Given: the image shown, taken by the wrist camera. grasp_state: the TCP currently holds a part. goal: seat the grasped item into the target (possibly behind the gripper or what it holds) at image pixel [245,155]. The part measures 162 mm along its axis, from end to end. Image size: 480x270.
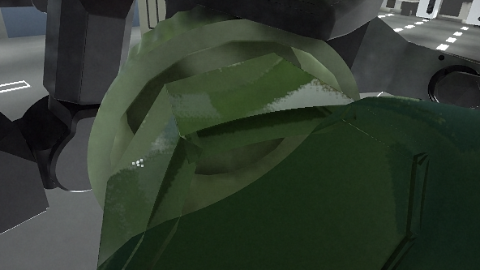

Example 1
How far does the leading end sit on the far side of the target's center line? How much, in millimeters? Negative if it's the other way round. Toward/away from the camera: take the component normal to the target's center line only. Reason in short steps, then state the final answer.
Leading end at (247, 170), target at (245, 155)
Gap along the axis ≈ 2.8 mm
Pushed straight in, it lands at (241, 156)
Its miss has a component of 0.9 px to the near side
Scale that way ≈ 6.62 px/mm
Offset = 0.9 / 6.62 = 0.1 mm
So: -0.1
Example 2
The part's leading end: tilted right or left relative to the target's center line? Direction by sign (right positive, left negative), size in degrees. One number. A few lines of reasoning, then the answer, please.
Leading end at (247, 170)
10 mm back along its center line: (288, 241)
If it were straight, that would be at (279, 247)
The difference has a component of 10.8 px right
At about 12.46 px/mm, that's 10.8 / 12.46 = 0.9 mm
Its back end leans asin(0.9 / 10) = 5° that way, so its leading end points left
So: -5
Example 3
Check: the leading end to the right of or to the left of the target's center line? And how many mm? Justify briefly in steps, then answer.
Leading end at (247, 170), target at (245, 155)
Gap along the axis ≈ 2.8 mm
Pushed straight in, it lands at (241, 156)
Its miss has a component of 4.2 px left
Scale that way ≈ 8.53 px/mm
Offset = 4.2 / 8.53 = 0.5 mm
So: left, 0.5 mm
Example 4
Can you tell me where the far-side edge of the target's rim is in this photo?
(276, 227)
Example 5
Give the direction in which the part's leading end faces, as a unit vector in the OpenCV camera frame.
[-0.42, -0.36, 0.83]
